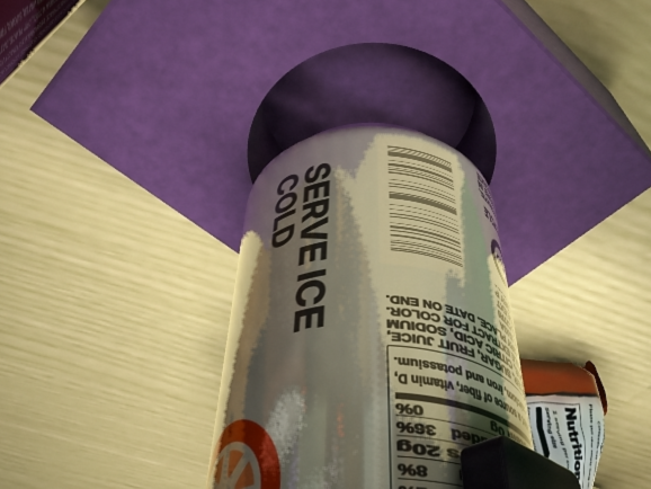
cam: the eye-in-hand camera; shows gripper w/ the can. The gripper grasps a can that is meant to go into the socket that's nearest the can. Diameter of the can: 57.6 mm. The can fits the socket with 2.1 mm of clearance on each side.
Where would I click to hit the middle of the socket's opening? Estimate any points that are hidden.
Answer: (371, 161)
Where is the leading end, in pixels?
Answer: (369, 193)
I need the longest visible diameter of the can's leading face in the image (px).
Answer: 196 px
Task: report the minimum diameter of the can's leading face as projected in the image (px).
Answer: 133 px
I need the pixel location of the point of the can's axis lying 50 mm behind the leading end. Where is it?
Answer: (370, 380)
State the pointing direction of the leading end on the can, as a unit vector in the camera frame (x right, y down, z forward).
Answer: [0.02, -0.76, 0.65]
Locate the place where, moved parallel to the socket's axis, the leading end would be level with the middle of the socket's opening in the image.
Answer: (368, 174)
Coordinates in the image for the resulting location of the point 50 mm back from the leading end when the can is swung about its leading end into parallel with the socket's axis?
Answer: (374, 341)
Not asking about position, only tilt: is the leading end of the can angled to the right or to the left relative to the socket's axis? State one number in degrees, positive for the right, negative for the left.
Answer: +1
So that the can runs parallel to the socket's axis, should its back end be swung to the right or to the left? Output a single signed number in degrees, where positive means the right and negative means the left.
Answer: +1
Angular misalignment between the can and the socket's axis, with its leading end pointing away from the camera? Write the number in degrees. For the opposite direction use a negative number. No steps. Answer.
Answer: -14
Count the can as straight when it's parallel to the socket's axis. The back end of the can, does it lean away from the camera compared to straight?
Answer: Yes
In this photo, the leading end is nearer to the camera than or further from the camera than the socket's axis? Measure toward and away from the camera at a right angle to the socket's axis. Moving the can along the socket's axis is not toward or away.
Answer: further
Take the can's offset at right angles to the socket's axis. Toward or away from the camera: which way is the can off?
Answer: Away from the camera
